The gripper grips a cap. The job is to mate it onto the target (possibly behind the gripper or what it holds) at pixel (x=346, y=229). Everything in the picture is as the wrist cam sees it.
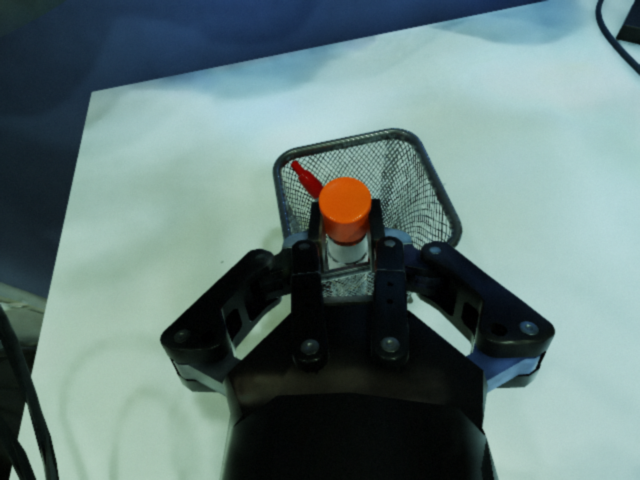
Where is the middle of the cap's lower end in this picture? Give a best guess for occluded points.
(346, 220)
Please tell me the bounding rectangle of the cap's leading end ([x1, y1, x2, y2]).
[322, 199, 370, 242]
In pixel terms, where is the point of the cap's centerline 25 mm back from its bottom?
(344, 199)
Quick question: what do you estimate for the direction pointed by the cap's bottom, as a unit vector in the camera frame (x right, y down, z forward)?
[0.09, 0.38, 0.92]
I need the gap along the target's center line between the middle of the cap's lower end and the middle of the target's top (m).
0.010 m
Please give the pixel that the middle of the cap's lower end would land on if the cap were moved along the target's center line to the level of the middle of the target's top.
(346, 230)
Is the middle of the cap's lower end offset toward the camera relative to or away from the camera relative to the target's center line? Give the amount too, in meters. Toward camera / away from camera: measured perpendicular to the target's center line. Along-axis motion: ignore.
0.000 m
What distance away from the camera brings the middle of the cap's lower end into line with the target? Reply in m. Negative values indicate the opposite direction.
0.000
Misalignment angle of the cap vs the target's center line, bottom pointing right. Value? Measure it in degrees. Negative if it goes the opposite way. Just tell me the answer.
1
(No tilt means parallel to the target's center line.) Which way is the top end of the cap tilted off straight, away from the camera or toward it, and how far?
Toward the camera, 10 degrees
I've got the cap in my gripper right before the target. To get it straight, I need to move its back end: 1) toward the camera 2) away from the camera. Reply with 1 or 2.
2
